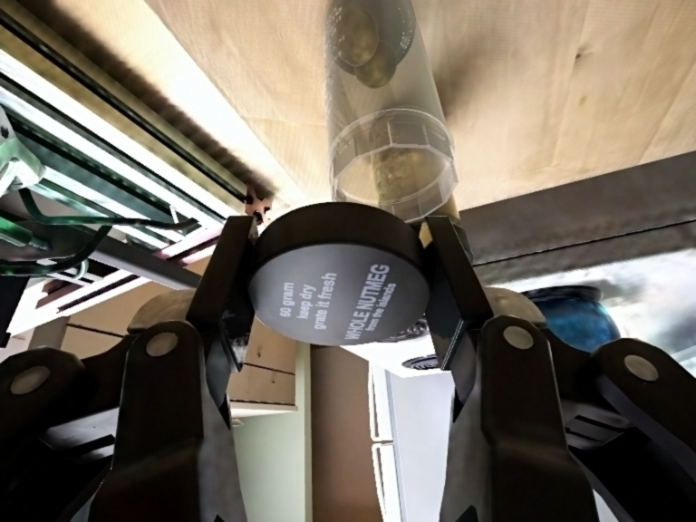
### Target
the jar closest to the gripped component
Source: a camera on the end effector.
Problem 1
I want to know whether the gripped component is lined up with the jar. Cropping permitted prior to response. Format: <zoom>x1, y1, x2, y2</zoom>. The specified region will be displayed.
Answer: <zoom>70, 0, 500, 430</zoom>
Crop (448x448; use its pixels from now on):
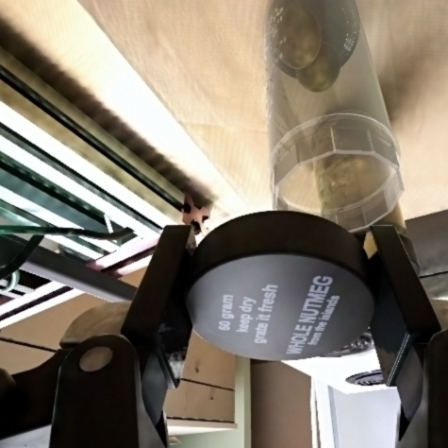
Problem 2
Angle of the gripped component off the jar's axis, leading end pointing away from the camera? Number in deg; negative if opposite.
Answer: 13
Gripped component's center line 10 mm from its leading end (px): [281, 307]
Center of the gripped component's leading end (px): [281, 278]
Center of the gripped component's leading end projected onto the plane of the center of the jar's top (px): [276, 194]
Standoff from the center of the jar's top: 31 mm
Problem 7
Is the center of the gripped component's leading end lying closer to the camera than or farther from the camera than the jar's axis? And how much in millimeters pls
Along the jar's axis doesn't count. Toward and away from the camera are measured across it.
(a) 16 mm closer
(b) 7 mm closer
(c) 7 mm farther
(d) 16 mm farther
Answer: b
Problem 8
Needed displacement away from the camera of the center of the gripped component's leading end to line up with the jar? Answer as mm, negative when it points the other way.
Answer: 7
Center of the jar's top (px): [337, 199]
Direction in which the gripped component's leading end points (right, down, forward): [-0.01, -0.76, 0.65]
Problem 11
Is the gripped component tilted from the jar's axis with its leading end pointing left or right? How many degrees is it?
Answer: Right, 1°
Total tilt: 13°
